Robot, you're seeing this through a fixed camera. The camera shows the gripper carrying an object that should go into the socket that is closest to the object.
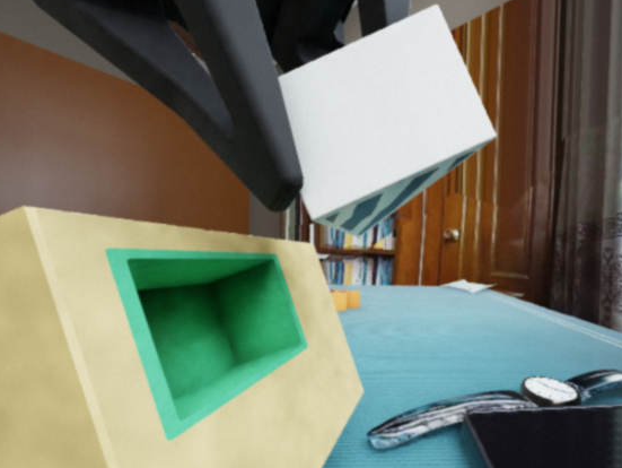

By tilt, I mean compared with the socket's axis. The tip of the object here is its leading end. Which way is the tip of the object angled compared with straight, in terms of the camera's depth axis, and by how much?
Toward the camera, 4°
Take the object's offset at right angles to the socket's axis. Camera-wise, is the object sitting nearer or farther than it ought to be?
farther
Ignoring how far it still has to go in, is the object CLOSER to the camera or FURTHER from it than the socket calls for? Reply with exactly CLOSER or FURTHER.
FURTHER
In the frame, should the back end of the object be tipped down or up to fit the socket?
down
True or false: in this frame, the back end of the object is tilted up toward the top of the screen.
True
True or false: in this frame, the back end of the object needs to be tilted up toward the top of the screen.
False
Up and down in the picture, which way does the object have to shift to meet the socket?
Down
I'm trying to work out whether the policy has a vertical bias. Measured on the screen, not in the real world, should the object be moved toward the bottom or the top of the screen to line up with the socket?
Bottom
